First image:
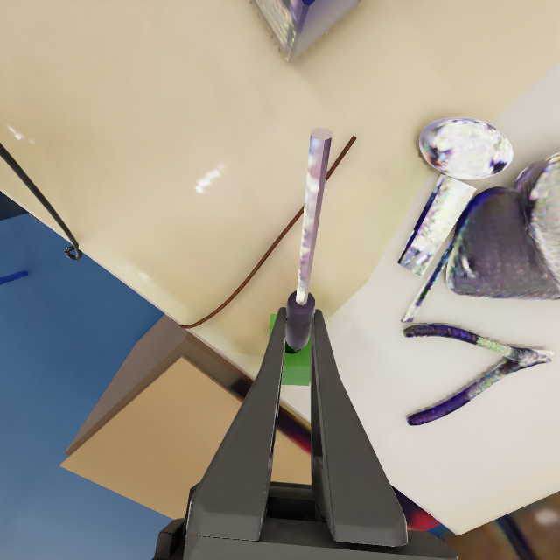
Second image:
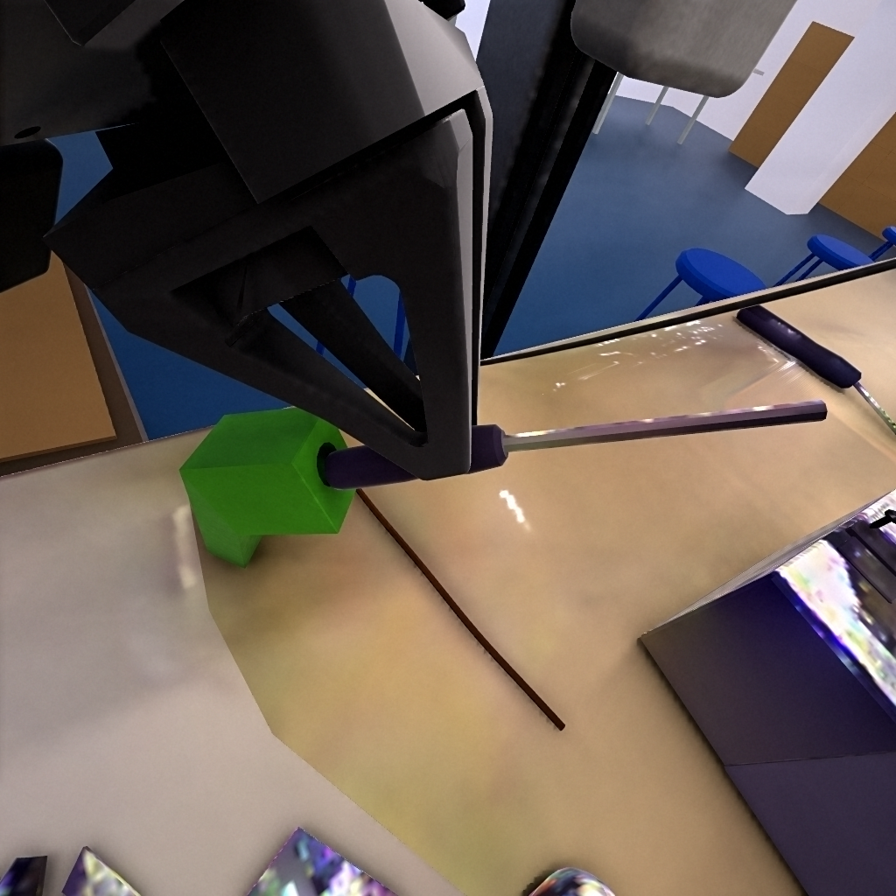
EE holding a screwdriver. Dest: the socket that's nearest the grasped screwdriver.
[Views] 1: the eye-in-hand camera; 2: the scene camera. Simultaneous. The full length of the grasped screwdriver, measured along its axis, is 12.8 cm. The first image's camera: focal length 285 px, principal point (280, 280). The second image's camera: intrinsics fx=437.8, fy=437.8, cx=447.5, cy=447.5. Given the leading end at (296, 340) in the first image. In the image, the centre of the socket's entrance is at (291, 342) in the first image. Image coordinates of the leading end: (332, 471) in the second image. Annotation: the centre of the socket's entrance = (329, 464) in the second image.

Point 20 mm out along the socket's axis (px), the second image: (386, 460)
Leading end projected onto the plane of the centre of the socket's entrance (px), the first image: (296, 342)
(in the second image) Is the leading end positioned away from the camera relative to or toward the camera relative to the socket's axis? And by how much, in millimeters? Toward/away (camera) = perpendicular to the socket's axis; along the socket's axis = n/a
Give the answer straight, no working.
Toward, 2 mm
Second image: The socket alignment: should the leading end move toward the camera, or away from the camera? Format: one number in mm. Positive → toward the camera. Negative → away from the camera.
-2
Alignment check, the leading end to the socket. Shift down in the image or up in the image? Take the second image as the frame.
Up
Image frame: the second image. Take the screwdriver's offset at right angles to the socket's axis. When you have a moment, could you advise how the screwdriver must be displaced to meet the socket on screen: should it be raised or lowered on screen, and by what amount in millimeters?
Raised, 2 mm
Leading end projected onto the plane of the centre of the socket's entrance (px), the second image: (326, 471)
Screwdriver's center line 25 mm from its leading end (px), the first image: (298, 325)
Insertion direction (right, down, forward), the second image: [-0.96, 0.07, 0.27]
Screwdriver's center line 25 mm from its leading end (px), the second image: (403, 461)
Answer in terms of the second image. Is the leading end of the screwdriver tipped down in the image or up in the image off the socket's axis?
Down
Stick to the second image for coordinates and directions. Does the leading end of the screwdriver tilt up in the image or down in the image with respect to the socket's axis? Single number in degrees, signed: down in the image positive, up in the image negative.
4
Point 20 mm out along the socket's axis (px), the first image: (292, 327)
